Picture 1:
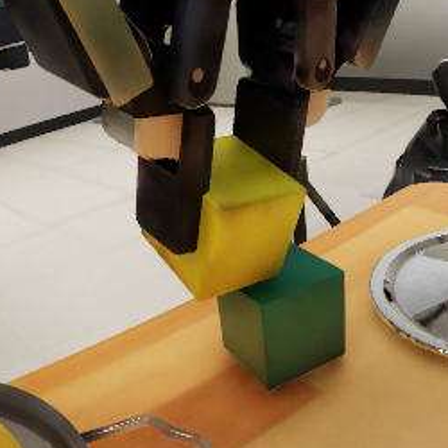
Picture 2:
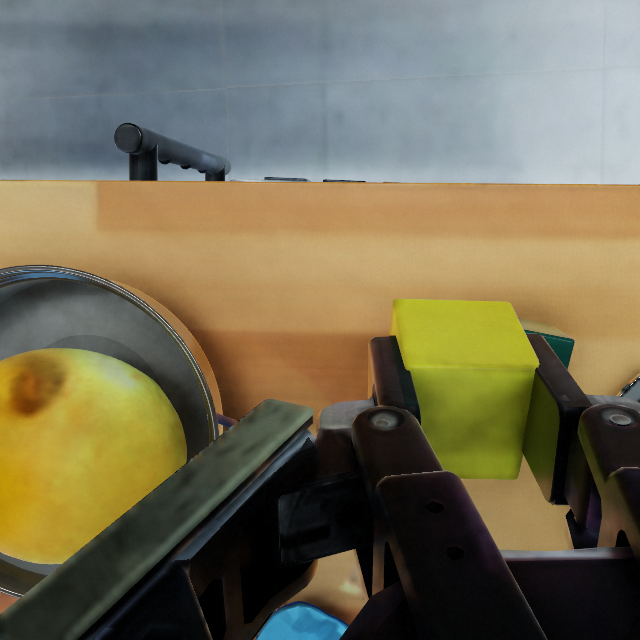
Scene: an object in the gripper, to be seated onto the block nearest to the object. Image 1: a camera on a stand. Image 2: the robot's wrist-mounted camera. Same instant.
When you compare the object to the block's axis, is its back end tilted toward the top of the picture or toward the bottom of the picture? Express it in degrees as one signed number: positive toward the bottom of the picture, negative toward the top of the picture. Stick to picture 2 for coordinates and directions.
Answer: 23
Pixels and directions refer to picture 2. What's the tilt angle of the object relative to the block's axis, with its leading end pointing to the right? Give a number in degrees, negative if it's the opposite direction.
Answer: -6
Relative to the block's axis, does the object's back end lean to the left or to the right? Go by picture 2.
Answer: Right
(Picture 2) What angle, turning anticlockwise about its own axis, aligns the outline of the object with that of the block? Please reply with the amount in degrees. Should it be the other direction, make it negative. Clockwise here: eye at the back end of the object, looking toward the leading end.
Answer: -8
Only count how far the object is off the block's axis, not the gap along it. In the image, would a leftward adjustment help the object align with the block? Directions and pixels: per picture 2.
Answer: No
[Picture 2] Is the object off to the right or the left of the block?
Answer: It's off to the left.
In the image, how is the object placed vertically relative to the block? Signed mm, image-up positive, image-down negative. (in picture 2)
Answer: +9.4 mm
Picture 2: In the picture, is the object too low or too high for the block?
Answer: It's too high in the picture.
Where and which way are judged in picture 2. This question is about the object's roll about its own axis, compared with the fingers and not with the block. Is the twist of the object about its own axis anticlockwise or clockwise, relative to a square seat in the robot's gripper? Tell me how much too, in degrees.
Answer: 3 deg clockwise
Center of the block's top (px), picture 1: [276, 269]
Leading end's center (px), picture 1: [209, 254]
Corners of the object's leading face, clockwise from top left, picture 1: [139, 233], [217, 213], [279, 275], [198, 304]
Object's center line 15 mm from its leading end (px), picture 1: [220, 212]
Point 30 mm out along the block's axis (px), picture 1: [267, 171]
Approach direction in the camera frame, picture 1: [0.21, 0.93, 0.31]
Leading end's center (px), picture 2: [443, 352]
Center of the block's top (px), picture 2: [506, 383]
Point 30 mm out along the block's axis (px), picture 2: [527, 413]
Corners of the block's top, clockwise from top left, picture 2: [463, 315], [576, 339], [548, 449], [438, 424]
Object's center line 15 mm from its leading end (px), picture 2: [454, 388]
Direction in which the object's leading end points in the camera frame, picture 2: [-0.01, -0.51, 0.86]
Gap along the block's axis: 8.9 mm
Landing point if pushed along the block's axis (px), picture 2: [441, 346]
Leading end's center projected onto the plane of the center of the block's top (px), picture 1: [213, 282]
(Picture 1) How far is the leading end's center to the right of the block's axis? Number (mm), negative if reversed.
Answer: -19.2
